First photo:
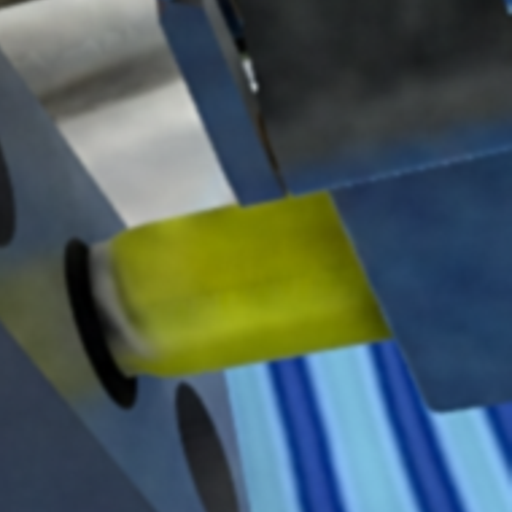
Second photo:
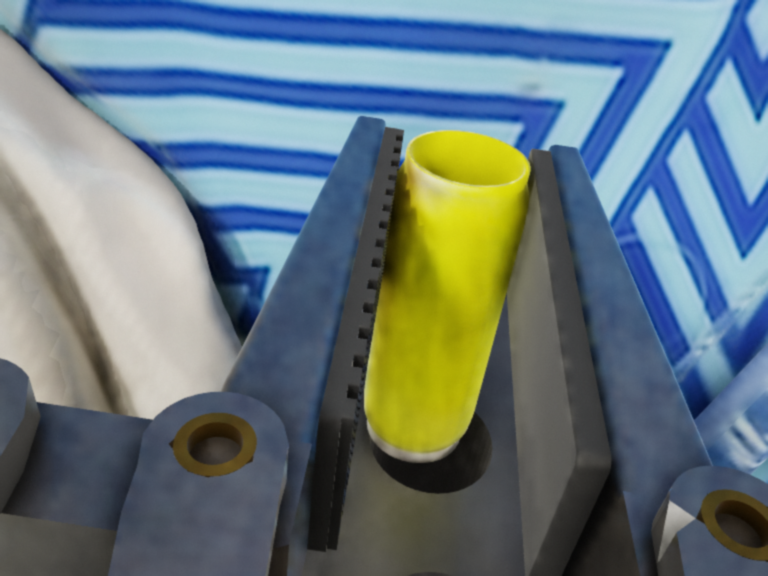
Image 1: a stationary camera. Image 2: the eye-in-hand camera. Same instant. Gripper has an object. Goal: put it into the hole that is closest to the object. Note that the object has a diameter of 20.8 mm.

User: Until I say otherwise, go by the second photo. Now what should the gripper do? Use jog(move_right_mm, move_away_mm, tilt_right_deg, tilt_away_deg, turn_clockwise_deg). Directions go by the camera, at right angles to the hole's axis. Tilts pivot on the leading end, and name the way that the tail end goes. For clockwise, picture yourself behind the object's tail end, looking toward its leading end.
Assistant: jog(3.8, -1.7, 0, -4, 0)
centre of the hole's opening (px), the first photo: (101, 322)
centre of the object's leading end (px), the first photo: (111, 309)
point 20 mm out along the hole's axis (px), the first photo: (244, 285)
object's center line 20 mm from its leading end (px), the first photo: (256, 280)
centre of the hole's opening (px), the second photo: (431, 439)
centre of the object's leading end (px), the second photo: (413, 425)
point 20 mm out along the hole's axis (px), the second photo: (447, 368)
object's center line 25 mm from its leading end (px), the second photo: (434, 326)
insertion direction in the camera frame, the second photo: [-0.10, 0.75, 0.65]
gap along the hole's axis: 0.0008 m
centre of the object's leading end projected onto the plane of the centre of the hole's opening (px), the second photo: (413, 428)
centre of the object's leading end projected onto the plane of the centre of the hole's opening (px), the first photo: (105, 310)
